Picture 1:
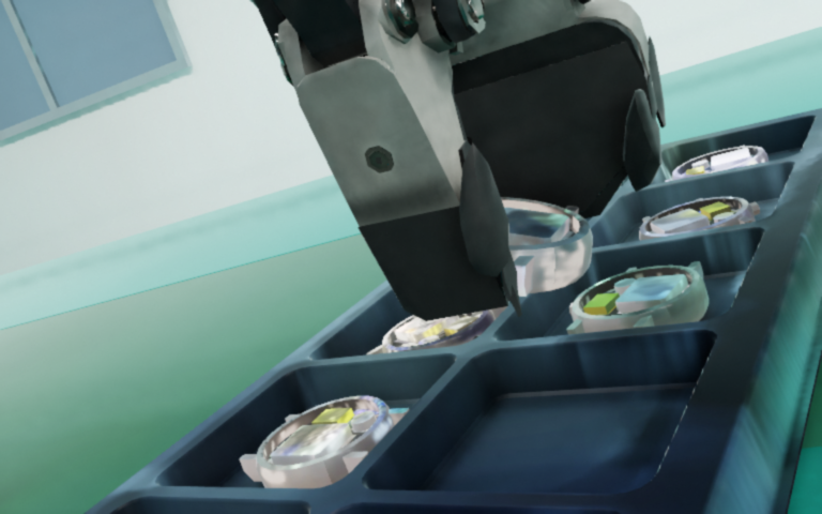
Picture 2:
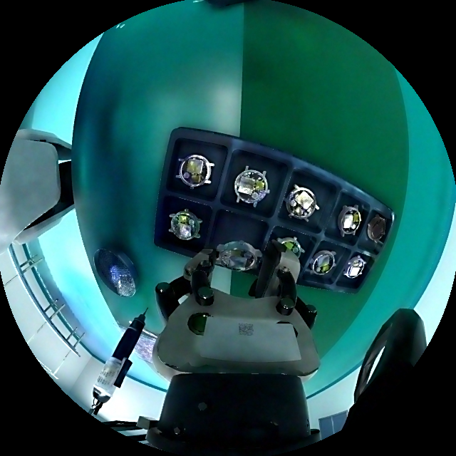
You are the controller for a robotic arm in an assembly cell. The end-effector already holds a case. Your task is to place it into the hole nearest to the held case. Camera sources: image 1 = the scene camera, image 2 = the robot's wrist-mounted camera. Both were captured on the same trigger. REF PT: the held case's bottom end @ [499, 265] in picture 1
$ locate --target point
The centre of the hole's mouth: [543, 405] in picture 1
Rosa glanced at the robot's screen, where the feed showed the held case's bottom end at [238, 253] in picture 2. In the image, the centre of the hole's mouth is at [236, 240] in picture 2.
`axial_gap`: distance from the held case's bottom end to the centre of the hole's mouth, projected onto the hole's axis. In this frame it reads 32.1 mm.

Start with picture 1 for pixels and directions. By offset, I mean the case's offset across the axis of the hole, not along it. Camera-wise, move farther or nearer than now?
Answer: Nearer
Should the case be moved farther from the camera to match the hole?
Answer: No
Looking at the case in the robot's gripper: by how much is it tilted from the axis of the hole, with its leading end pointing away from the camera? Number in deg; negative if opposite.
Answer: 5.8
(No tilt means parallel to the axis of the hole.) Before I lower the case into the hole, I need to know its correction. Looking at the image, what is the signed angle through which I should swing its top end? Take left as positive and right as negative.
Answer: 19.9°
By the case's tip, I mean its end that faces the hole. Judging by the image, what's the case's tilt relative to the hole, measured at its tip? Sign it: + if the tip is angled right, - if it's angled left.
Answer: -19.9°
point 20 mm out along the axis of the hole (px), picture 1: [515, 321]
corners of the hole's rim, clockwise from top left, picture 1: [479, 350], [720, 327], [646, 493], [352, 488]
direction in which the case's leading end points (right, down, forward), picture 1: [-0.01, 0.94, 0.34]
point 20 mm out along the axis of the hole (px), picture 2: [235, 247]
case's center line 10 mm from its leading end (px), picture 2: [237, 261]
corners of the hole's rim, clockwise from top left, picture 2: [217, 207], [270, 223], [253, 268], [206, 255]
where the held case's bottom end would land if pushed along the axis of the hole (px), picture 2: [239, 240]
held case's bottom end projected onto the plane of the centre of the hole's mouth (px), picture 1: [543, 399]
